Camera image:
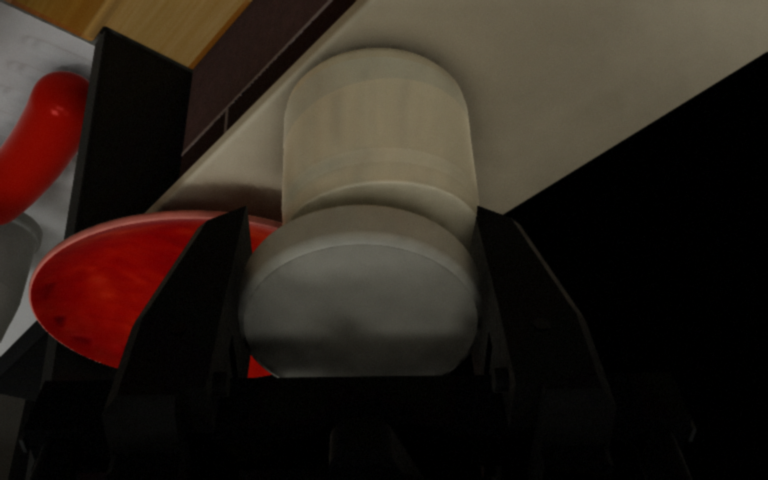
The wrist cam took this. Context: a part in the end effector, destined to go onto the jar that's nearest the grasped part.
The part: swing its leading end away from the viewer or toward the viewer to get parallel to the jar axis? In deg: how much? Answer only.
Toward, 14 degrees
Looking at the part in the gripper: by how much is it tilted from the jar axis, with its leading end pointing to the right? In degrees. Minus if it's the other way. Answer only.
0
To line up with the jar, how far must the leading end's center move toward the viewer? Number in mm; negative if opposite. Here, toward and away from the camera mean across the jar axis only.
0.4
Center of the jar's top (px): [382, 243]
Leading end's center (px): [360, 293]
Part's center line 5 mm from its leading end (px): [361, 313]
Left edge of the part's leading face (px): [242, 297]
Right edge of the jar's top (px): [482, 239]
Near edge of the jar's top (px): [381, 182]
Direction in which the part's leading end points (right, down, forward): [-0.03, -0.68, 0.73]
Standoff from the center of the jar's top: 10.9 mm
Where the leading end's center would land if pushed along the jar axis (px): [359, 245]
